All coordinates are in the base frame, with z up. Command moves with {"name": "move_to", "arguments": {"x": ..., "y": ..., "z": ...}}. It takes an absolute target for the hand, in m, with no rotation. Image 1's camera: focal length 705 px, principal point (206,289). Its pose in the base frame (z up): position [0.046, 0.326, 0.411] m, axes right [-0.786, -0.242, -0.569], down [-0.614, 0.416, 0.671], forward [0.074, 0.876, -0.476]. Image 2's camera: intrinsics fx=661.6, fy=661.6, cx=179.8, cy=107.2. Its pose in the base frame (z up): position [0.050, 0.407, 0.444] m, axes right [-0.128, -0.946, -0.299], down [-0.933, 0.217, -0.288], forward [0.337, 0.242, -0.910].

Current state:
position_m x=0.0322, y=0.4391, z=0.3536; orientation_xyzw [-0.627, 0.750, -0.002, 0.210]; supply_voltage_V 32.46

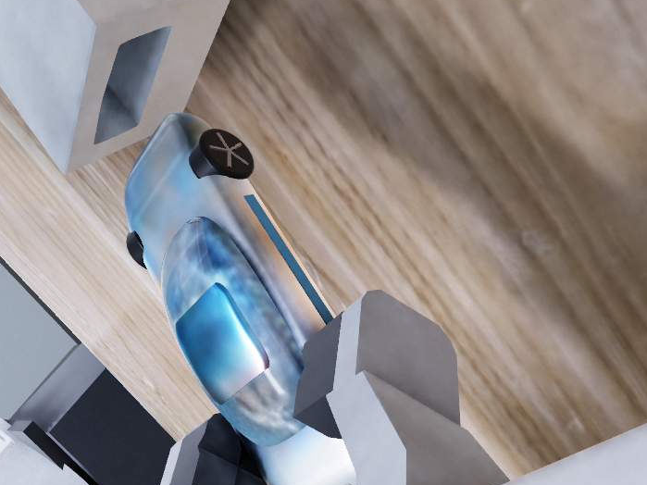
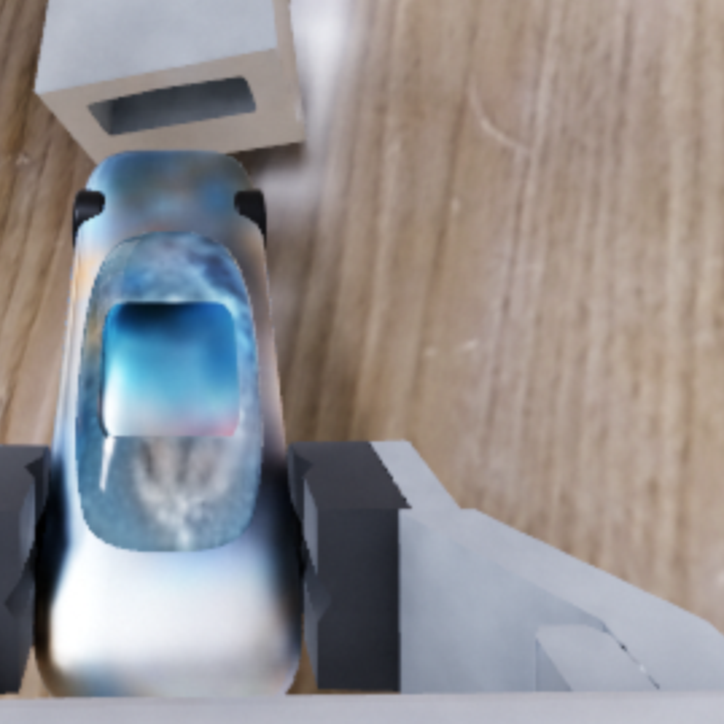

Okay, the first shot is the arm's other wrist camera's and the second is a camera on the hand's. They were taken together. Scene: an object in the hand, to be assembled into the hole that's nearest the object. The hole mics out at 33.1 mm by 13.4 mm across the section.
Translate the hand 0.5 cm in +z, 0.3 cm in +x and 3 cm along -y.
{"name": "move_to", "arguments": {"x": 0.0352, "y": 0.4091, "z": 0.3586}}
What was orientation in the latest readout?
[-0.627, 0.750, -0.002, 0.210]
